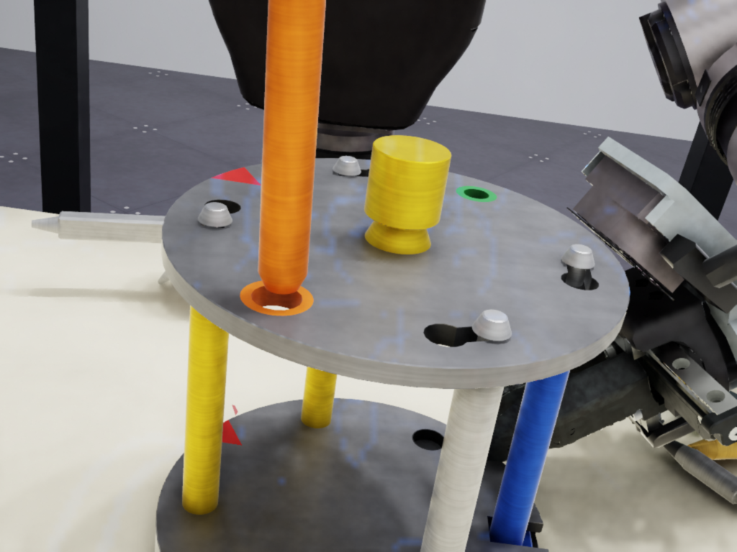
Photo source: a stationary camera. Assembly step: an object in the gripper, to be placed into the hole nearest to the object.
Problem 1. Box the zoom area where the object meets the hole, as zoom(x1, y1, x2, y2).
zoom(160, 100, 390, 330)
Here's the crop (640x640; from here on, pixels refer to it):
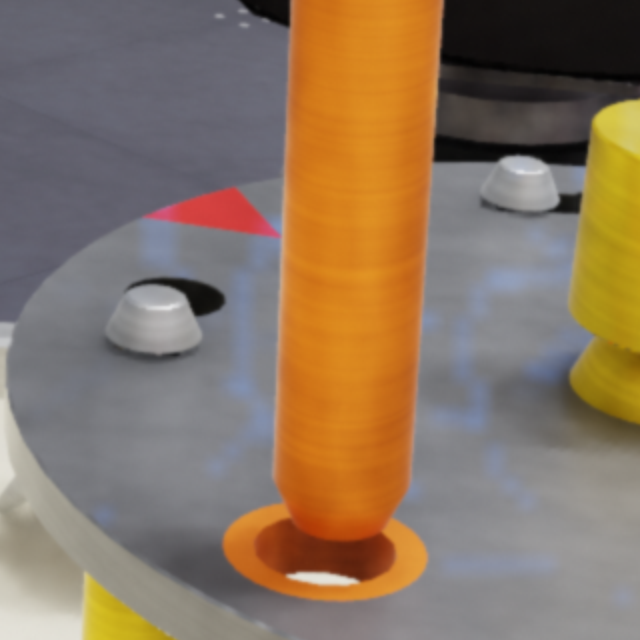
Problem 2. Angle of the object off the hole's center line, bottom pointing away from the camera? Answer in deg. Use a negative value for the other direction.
0.1
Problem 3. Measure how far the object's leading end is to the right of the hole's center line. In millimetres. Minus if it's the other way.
1.0
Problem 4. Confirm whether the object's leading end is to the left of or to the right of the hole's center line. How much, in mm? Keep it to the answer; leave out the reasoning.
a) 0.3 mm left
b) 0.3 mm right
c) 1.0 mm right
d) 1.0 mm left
c
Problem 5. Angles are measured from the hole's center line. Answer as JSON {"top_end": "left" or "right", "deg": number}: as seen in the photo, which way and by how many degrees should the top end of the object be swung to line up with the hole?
{"top_end": "right", "deg": 2.1}
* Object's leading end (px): (339, 517)
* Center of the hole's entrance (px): (325, 549)
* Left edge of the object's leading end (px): (283, 514)
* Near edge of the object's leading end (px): (337, 544)
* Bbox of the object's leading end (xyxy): [283, 491, 395, 544]
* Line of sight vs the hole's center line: 61.1°
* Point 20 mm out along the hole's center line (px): (344, 343)
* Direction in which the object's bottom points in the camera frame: [-0.09, 0.89, 0.46]
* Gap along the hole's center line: 3.2 mm
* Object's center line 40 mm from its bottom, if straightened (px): (381, 80)
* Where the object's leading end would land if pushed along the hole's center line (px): (336, 549)
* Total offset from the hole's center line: 1.0 mm
